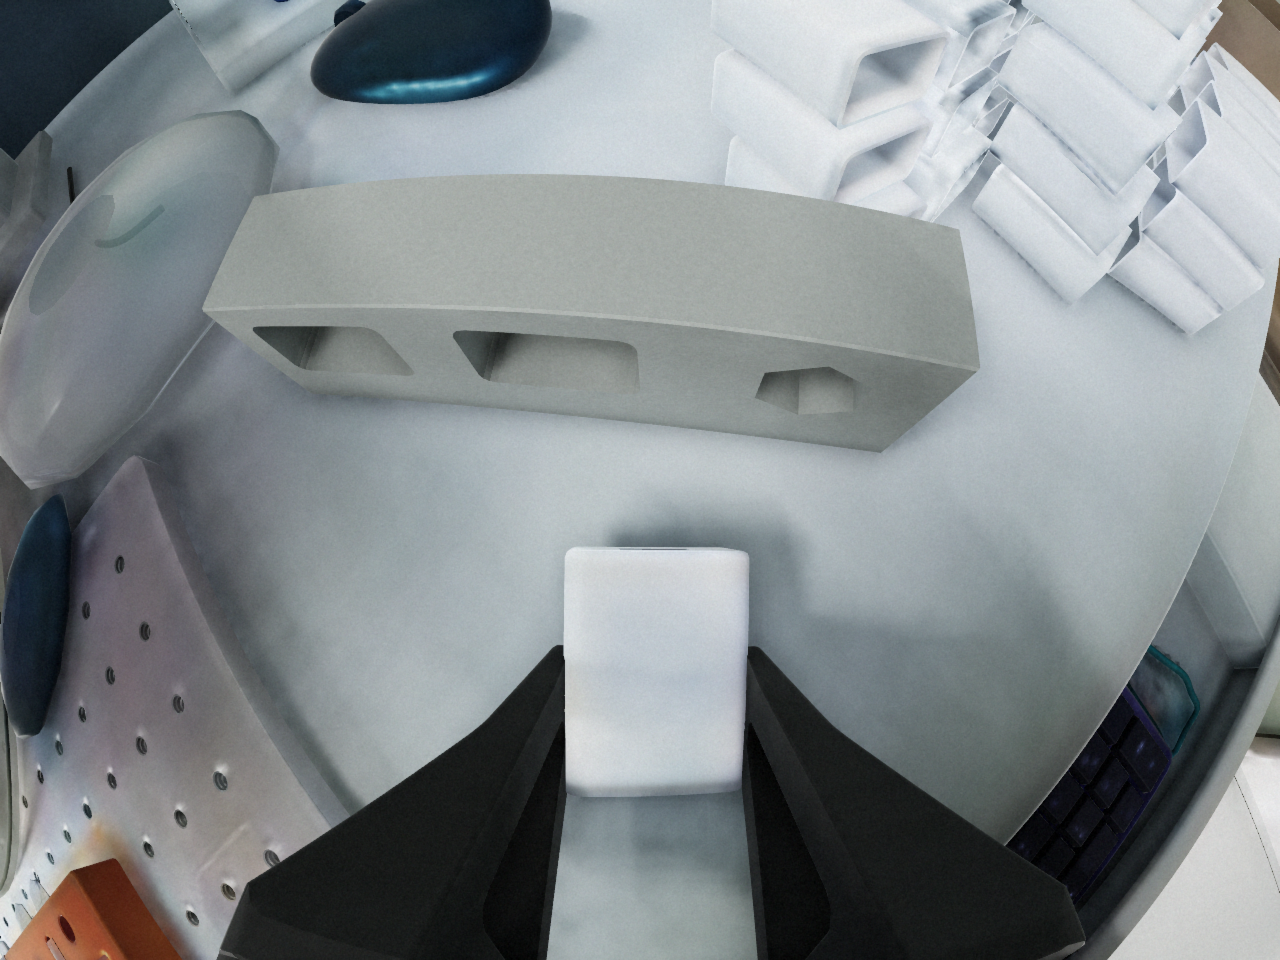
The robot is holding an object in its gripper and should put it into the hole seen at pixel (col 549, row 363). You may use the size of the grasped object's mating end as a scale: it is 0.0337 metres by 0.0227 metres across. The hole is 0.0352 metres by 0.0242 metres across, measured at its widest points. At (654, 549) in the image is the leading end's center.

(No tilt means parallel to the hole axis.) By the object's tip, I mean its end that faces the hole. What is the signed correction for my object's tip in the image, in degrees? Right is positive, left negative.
8°

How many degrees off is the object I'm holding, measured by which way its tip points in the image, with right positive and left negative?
-8°
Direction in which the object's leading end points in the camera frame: [0.01, -1.00, 0.08]
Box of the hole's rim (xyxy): [447, 329, 640, 395]

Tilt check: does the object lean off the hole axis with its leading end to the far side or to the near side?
Near side

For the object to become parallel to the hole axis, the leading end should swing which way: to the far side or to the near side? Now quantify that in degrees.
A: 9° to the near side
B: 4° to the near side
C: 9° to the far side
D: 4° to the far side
C

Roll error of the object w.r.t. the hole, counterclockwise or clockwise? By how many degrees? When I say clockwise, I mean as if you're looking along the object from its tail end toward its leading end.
Clockwise, 7°

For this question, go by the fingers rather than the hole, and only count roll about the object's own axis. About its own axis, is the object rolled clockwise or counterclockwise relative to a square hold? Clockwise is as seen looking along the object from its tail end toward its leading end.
Clockwise
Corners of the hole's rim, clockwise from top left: (447, 329), (636, 342), (640, 395), (483, 381)
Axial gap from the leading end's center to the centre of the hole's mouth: 32.2 mm
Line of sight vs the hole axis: 66°
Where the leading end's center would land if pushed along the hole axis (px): (673, 393)

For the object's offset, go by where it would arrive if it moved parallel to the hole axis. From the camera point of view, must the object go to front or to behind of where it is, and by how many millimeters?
To front, 5.5 mm

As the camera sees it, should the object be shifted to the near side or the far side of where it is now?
the near side
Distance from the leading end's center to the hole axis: 25.9 mm
